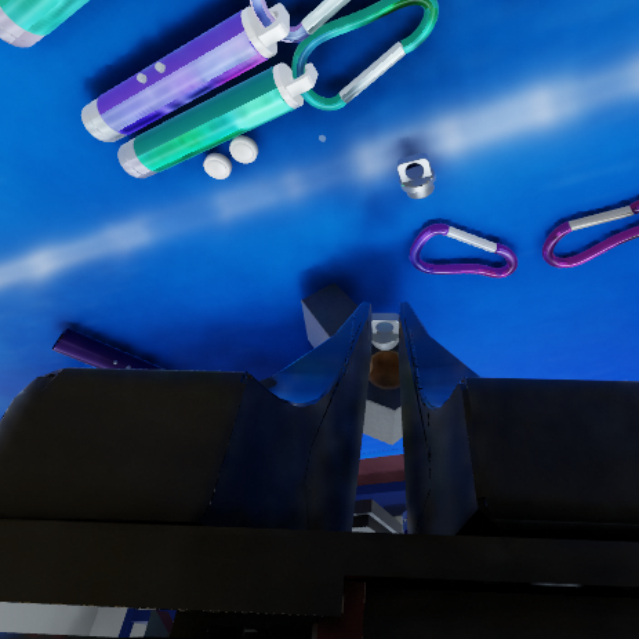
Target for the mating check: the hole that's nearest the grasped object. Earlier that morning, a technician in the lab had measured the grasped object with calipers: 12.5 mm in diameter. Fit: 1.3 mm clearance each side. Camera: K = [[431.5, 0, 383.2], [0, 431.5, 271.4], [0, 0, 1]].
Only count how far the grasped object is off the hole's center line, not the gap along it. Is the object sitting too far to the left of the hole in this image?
Yes

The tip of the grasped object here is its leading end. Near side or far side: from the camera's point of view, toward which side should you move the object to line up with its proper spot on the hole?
Near side
